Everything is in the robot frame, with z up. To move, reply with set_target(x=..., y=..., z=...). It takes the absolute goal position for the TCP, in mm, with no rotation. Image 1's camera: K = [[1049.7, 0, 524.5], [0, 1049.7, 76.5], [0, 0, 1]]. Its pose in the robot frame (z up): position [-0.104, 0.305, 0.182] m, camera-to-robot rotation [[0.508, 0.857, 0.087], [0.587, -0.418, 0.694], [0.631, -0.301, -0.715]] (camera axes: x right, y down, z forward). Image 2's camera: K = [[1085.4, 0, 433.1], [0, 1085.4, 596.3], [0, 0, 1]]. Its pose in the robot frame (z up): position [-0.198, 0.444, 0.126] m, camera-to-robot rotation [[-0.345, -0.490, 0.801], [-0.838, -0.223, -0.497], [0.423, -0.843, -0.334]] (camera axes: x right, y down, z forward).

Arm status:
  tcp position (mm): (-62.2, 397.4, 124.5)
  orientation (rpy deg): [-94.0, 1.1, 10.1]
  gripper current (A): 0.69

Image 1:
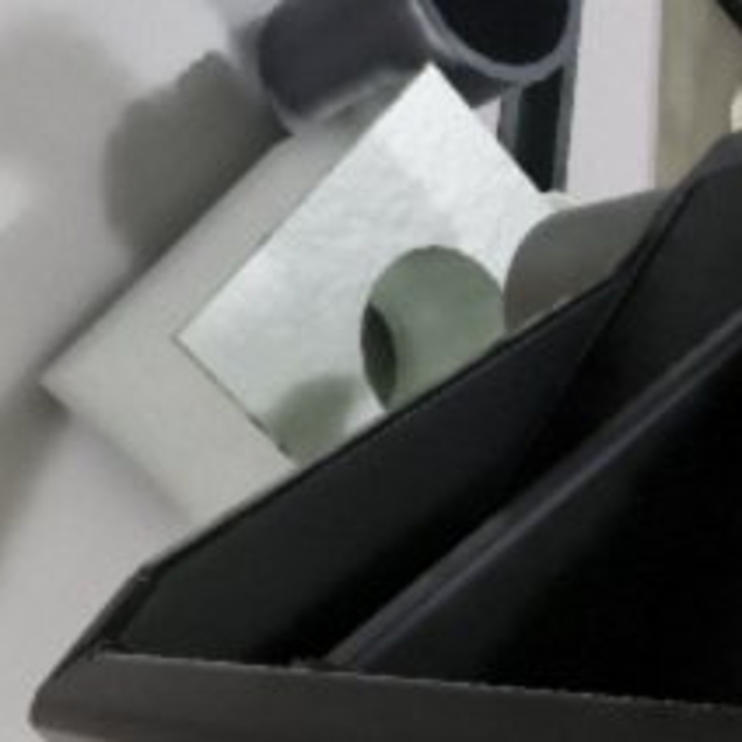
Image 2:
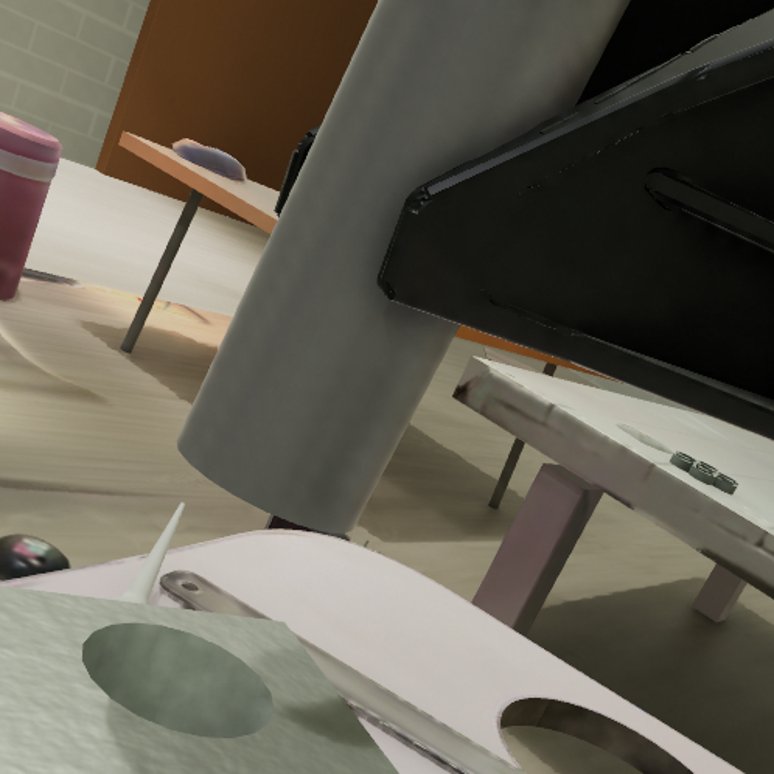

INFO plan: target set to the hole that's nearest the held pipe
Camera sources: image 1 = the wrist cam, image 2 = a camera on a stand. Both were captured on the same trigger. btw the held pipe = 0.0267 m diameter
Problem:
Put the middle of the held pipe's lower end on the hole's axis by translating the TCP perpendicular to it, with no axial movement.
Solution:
set_target(x=-62.0, y=398.0, z=124.5)
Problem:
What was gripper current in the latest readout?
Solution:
0.69 A
